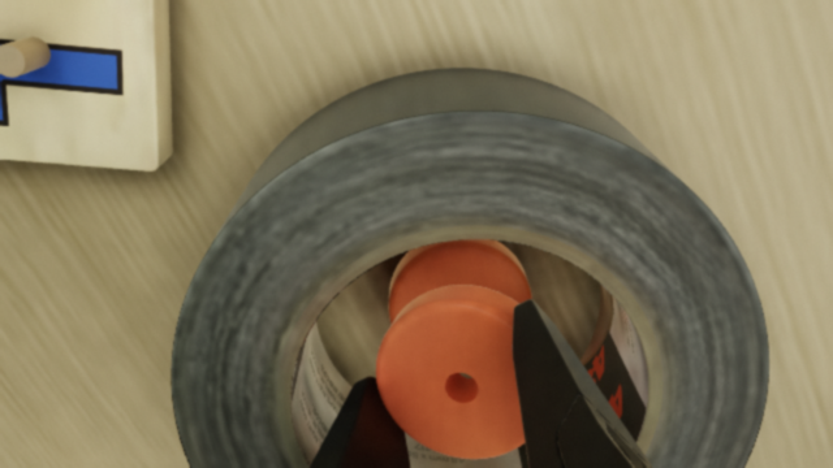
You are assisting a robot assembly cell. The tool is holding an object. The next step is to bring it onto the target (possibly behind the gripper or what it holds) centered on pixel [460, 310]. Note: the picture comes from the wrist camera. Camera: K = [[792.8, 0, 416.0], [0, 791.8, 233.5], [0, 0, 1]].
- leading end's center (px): (469, 361)
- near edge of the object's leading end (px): (460, 282)
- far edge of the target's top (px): (469, 373)
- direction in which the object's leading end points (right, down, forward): [0.25, -0.33, 0.91]
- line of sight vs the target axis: 27.0 deg
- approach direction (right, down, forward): [-0.01, -0.36, 0.93]
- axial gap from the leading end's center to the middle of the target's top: 32.5 mm
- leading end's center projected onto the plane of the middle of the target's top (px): (460, 295)
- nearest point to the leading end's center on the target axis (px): (469, 378)
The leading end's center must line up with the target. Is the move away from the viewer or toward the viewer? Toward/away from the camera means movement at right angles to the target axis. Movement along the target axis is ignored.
away
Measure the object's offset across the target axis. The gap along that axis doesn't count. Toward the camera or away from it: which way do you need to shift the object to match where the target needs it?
Away
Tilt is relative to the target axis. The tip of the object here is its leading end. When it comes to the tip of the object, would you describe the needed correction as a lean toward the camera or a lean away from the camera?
Toward
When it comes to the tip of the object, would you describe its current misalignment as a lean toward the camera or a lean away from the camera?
Away
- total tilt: 15.1 deg
